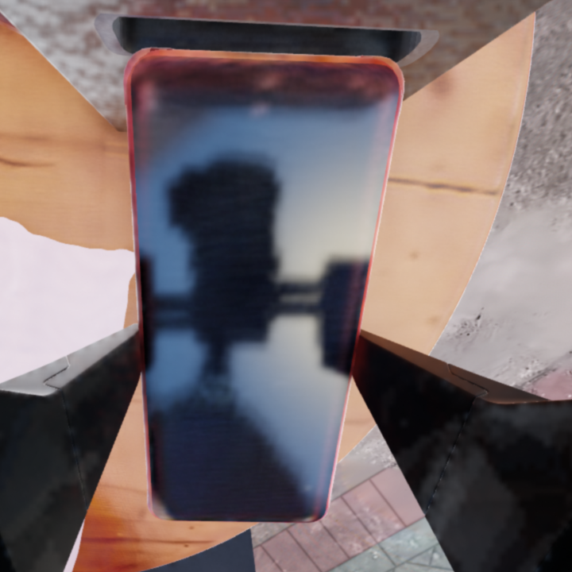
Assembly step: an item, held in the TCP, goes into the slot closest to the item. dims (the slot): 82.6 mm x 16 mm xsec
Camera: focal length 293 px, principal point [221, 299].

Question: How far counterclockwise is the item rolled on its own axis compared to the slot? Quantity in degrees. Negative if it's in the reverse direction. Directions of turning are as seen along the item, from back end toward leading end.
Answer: 1
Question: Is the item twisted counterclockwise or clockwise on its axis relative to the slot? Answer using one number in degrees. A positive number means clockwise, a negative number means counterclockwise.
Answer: -1
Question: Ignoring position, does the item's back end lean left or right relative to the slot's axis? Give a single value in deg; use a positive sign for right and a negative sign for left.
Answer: -1
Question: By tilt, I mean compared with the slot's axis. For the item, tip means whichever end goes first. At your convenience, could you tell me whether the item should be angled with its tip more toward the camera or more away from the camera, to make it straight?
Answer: Away
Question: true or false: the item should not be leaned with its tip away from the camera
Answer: false
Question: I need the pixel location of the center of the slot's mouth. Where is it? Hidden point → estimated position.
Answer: [266, 43]
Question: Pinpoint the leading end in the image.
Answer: [265, 56]
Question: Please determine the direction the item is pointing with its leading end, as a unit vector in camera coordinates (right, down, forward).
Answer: [0.03, -0.96, -0.29]
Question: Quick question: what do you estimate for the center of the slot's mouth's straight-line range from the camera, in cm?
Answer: 10.9 cm
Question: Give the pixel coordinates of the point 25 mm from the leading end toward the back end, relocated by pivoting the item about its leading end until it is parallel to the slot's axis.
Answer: [260, 153]
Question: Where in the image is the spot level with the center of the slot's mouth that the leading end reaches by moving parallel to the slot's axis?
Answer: [266, 44]
